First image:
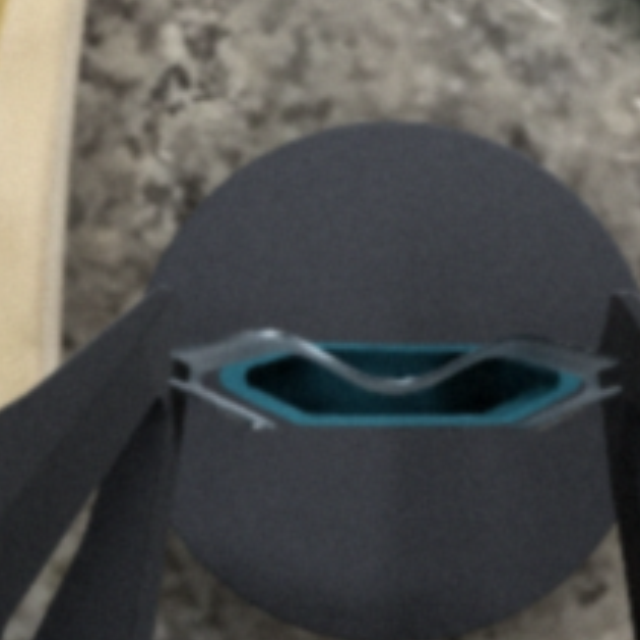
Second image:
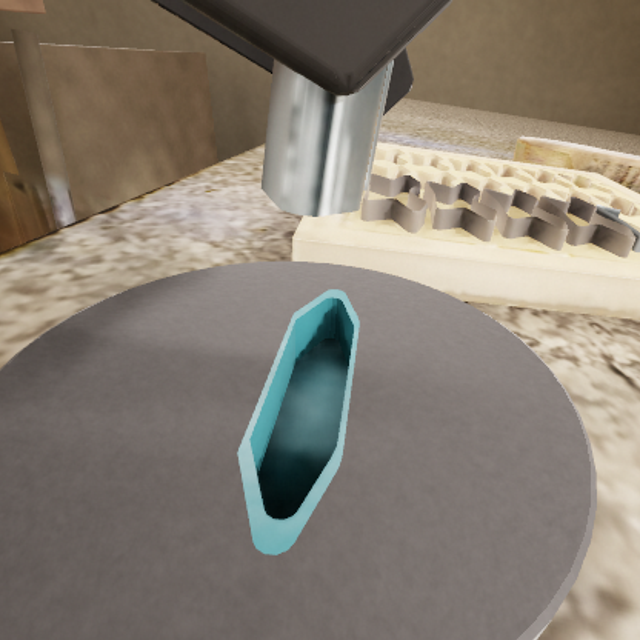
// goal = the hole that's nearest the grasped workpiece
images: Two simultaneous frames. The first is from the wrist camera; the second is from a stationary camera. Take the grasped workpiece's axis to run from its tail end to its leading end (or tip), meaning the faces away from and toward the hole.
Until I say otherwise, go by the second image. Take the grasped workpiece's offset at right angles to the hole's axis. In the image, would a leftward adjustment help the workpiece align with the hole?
Yes

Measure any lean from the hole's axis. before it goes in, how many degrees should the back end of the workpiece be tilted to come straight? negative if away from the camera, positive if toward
+9°

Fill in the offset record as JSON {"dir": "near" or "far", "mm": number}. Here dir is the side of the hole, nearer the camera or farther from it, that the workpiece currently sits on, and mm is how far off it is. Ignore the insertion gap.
{"dir": "far", "mm": 8}

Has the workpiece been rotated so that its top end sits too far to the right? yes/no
yes

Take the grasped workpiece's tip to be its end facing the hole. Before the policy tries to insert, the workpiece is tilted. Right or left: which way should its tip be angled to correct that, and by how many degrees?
Right, 6 degrees
